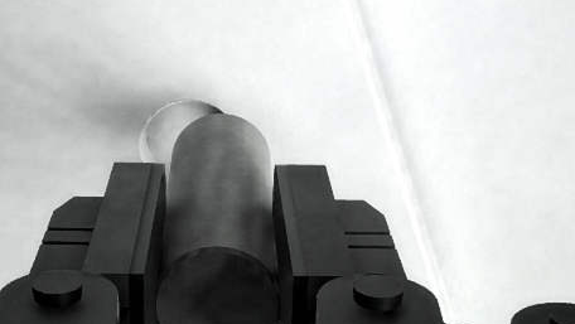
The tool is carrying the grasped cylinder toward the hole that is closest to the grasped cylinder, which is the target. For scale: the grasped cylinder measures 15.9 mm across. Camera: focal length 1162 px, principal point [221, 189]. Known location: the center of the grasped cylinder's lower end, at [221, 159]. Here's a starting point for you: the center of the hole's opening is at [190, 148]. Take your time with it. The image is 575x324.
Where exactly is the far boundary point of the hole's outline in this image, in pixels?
[179, 194]
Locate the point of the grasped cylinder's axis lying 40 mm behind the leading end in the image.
[218, 272]
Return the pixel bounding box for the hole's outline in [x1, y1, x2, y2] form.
[140, 100, 240, 196]
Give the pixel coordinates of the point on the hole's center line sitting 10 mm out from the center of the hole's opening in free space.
[184, 168]
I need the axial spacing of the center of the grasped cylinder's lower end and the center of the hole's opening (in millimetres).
10.4 mm
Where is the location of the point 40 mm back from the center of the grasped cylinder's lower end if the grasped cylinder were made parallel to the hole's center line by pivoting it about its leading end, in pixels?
[200, 261]
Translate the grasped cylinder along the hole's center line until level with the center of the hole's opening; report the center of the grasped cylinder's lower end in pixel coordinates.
[225, 138]
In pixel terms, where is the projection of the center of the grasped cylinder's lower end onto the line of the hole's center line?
[184, 169]
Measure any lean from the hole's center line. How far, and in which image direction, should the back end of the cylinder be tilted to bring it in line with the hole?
3.7° to the left
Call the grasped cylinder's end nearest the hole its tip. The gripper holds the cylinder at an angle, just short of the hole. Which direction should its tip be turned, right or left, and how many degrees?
Right, 3.7 degrees
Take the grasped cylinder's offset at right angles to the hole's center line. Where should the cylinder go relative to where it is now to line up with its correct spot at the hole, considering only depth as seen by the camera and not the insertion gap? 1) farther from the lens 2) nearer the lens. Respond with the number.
1
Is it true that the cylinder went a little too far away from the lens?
No
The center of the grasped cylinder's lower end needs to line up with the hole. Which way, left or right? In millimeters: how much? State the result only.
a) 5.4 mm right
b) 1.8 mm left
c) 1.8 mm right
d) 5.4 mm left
d
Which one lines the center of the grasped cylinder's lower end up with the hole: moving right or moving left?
left
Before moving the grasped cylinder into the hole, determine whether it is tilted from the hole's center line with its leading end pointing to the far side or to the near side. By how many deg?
near side, 1.4°
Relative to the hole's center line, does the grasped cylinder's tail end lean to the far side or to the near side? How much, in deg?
far side, 1.4°
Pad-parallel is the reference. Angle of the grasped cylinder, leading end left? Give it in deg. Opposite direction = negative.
-0.5
